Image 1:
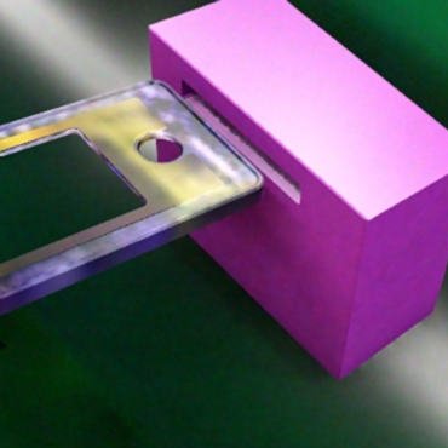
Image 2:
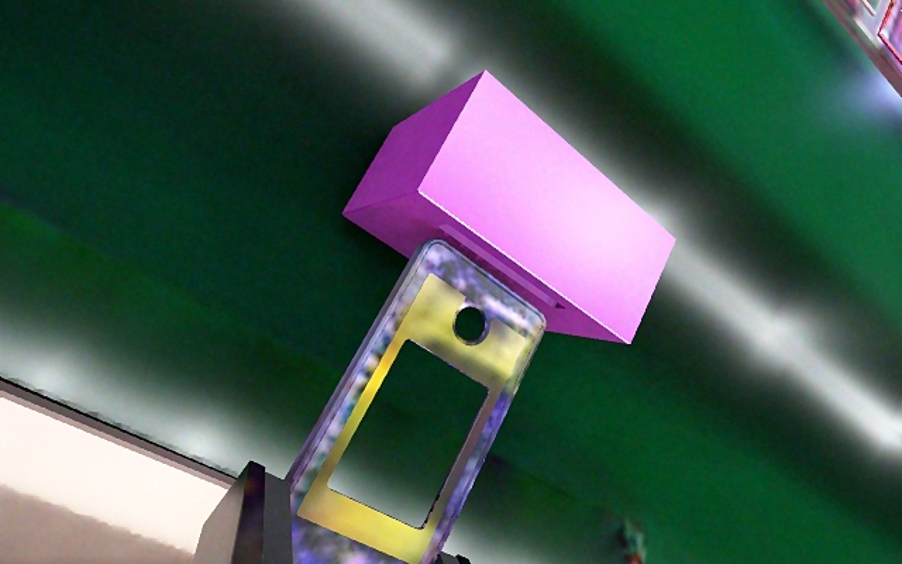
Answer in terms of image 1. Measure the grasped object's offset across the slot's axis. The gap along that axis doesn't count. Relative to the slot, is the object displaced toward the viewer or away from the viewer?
Away from the viewer

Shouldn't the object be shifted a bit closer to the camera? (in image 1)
Yes

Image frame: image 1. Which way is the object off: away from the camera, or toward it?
away

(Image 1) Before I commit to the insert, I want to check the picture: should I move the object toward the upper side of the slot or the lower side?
Move it toward the lower side in the picture.

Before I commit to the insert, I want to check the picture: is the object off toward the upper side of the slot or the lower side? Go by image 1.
It's off toward the upper side in the picture.

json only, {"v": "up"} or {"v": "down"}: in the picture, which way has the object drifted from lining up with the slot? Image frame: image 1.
{"v": "up"}

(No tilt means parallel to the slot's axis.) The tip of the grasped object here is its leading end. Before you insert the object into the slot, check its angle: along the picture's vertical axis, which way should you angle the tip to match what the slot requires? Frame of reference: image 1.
Up

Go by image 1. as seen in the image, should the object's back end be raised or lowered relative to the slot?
it should be lowered.

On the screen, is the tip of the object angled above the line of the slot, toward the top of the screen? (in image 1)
No
